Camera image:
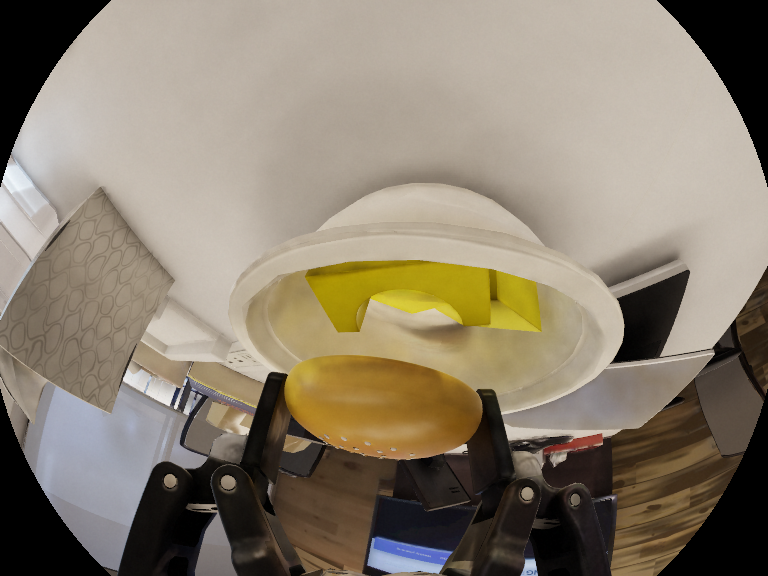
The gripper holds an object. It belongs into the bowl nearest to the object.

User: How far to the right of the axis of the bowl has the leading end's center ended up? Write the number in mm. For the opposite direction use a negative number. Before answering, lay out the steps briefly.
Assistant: Leading end at [383, 400], bowl at [419, 380]
Gap along the axis ≈ 10.7 mm
Pushed straight in, it lands at [386, 375]
Its miss has a component of 33.5 px to the left
Scale that way ≈ 2.52 px/mm
Offset = 33.5 / 2.52 = 13.3 mm
=> -13.3

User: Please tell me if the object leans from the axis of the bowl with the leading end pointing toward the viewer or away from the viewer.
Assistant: Away
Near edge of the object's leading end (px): [381, 354]
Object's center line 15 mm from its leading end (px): [376, 438]
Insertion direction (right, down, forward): [0.14, -0.79, 0.60]
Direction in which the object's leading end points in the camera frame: [0.16, -0.72, 0.68]
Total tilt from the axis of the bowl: 6 deg
